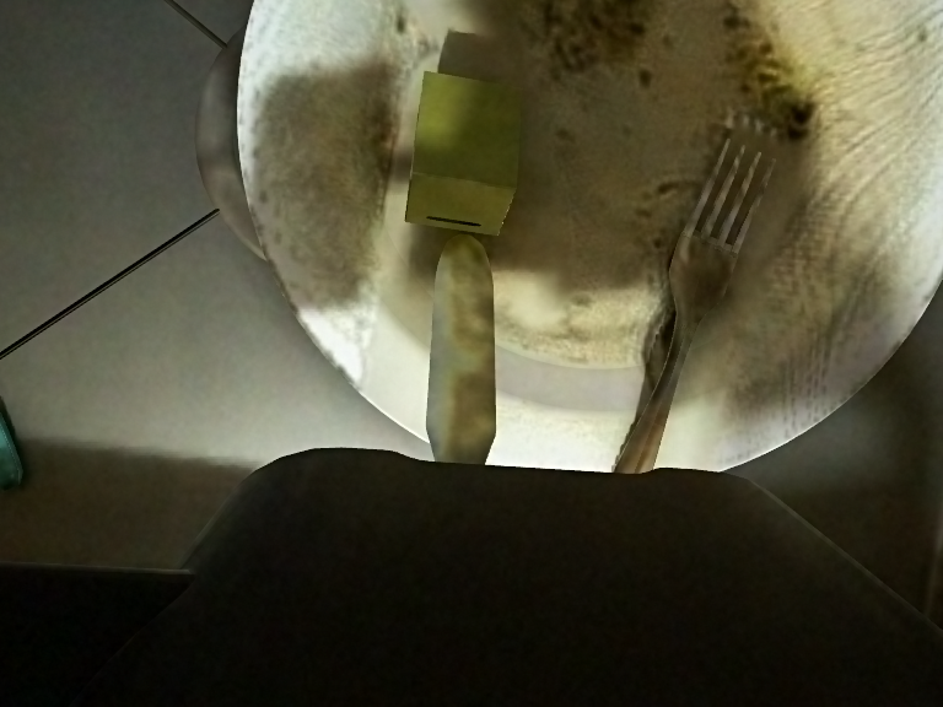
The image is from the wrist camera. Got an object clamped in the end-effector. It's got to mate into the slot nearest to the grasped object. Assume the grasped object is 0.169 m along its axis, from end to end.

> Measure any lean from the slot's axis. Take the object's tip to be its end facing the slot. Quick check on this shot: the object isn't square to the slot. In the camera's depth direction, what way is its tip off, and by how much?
Away from the camera, 21°
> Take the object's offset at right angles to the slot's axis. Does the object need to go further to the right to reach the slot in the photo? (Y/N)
N
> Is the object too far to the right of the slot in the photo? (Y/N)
Y
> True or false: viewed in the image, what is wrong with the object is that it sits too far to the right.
True
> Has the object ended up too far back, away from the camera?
No
